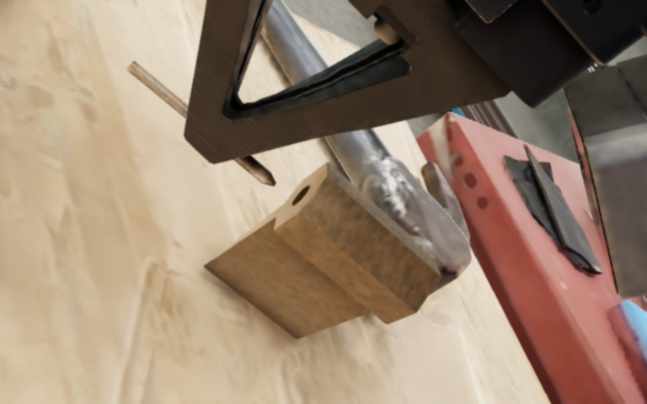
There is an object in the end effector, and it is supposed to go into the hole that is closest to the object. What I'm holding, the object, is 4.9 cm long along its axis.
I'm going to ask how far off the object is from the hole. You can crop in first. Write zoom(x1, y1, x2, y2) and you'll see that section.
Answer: zoom(240, 120, 340, 220)
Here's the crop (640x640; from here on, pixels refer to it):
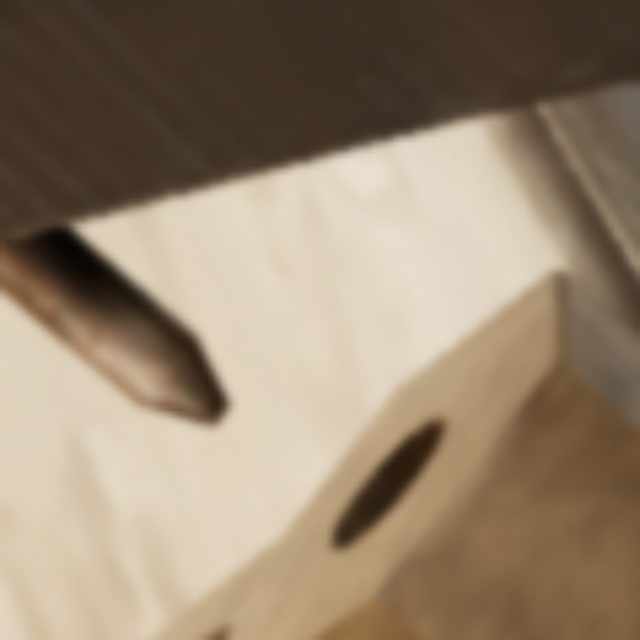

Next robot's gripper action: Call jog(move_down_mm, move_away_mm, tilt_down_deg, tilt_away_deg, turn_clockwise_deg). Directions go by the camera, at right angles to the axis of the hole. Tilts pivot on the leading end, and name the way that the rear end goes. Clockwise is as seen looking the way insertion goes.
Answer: jog(-2.4, -2.0, -1, -2, 0)

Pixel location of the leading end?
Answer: (222, 416)

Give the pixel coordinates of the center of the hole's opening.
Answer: (387, 484)

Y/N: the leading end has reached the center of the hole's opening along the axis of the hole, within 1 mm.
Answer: no

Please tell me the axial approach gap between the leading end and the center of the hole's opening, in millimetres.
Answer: 7.0 mm

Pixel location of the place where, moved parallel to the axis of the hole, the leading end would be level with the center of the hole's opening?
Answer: (343, 520)
